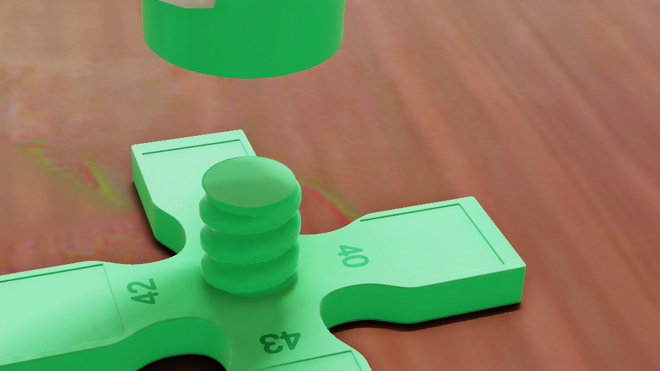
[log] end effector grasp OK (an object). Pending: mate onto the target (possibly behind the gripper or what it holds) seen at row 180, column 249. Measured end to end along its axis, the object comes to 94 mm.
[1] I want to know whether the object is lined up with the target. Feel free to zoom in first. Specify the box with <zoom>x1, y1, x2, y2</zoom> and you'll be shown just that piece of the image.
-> <zoom>80, 0, 380, 300</zoom>
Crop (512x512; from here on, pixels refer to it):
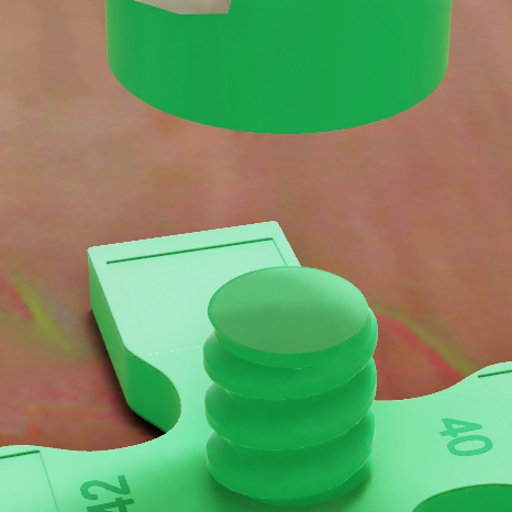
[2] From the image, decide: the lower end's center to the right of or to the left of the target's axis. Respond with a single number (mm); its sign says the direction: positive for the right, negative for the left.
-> -1
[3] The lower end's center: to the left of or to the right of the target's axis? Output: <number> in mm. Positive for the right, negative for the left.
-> -1
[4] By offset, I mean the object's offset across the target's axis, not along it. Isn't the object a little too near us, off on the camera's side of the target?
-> Yes
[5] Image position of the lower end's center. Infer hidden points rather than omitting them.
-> (278, 51)
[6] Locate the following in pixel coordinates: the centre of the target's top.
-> (289, 307)
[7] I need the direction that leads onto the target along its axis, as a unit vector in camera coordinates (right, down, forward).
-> [-0.03, 0.83, 0.55]
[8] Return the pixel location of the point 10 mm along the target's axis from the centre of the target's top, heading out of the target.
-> (288, 244)
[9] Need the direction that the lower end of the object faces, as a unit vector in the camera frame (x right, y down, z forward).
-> [-0.05, 0.83, 0.55]
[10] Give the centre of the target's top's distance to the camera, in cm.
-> 28.4 cm
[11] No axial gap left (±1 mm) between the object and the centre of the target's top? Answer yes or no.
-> no
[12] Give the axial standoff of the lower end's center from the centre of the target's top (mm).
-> 39
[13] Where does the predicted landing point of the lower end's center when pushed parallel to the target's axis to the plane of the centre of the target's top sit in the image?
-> (280, 314)
